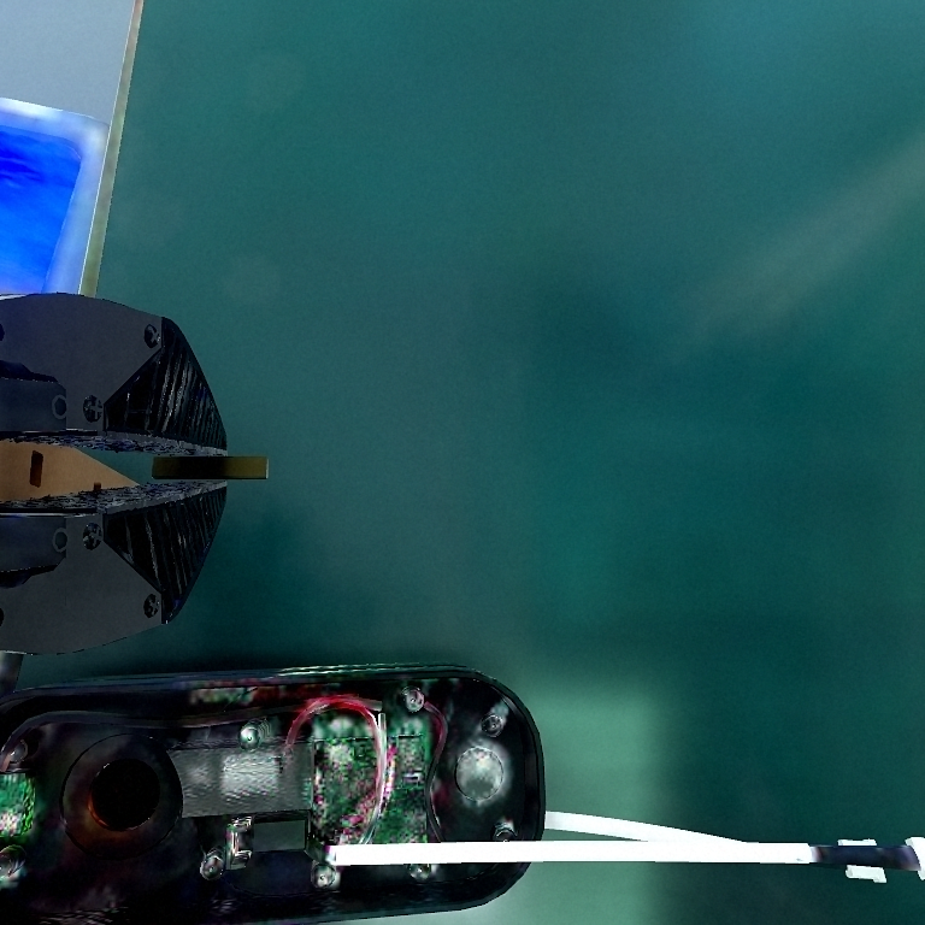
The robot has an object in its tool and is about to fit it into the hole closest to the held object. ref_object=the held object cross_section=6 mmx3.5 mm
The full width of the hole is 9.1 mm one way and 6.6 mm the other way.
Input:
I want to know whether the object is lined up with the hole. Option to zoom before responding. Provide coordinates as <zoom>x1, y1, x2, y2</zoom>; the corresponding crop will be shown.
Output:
<zoom>0, 320, 340, 660</zoom>
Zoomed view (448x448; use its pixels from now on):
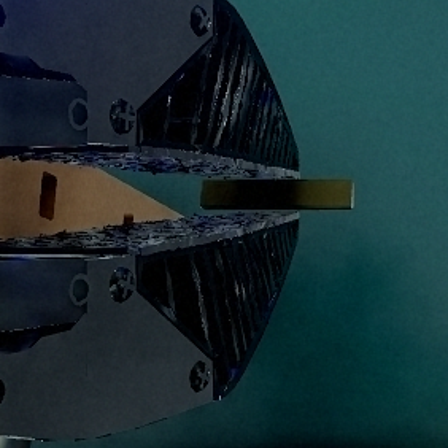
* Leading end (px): (202, 194)
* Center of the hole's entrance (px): (48, 195)
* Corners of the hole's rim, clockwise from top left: (42, 170), (57, 177), (53, 221), (38, 215)
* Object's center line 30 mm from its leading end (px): (352, 194)
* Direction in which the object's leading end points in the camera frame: [-0.99, 0.00, -0.14]
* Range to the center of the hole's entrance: 21.9 cm
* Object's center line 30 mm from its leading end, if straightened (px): (352, 195)
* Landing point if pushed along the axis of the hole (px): (55, 194)
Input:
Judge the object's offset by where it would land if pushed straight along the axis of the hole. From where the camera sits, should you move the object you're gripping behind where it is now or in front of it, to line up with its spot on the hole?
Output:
In front
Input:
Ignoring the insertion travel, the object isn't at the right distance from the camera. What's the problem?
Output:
It's too far from the camera.
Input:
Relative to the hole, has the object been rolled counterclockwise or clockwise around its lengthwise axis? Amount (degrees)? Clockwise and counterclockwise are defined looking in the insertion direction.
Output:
0°
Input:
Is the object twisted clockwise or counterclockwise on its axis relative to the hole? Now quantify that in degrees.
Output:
0°
